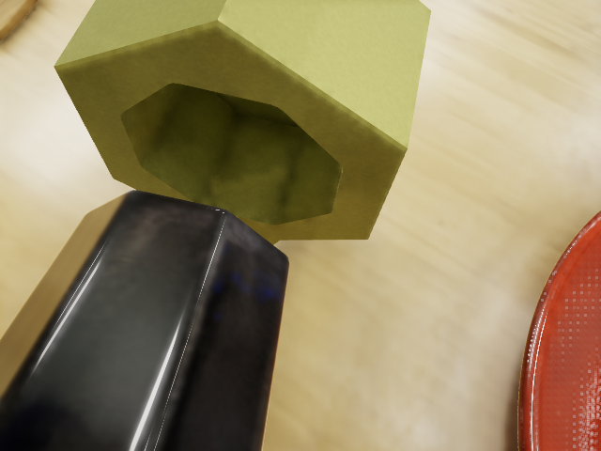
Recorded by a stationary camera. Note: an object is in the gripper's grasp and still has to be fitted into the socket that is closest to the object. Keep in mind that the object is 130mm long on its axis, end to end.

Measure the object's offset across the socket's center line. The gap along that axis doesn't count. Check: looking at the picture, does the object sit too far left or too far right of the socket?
Too far left
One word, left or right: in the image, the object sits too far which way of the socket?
left
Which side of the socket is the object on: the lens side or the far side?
the far side
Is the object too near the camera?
No
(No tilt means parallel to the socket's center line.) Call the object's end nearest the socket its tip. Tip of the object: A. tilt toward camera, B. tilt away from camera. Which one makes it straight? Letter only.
A
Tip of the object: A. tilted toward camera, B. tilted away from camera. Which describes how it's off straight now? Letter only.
B
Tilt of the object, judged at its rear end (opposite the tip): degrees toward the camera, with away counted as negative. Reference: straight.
7°
